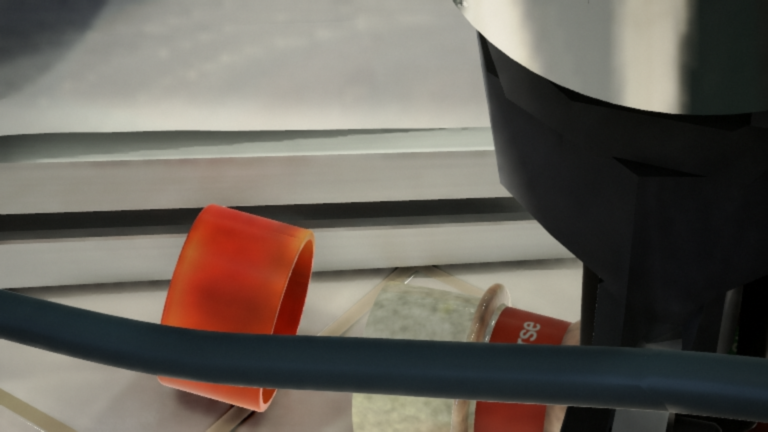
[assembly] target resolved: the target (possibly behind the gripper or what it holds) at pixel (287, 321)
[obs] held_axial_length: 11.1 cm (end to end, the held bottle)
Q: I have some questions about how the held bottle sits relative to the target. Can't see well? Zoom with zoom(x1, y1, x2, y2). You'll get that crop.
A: zoom(220, 92, 560, 432)
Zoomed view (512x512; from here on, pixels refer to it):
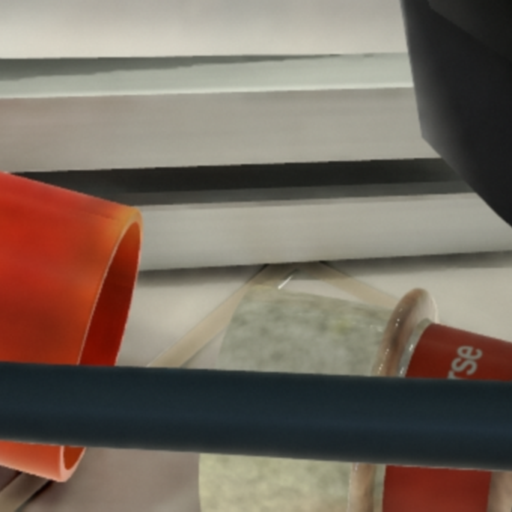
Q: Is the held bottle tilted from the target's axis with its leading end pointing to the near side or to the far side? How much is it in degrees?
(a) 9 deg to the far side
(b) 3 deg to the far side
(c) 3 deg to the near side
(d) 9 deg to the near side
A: a
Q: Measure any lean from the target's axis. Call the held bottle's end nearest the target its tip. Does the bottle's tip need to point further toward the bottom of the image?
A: No
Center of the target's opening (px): (102, 345)
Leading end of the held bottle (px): (237, 409)
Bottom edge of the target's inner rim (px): (67, 471)
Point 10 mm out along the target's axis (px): (165, 363)
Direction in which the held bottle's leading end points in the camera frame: [-0.95, -0.16, 0.25]
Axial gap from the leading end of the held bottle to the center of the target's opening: 23 mm
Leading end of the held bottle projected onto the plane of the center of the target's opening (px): (94, 369)
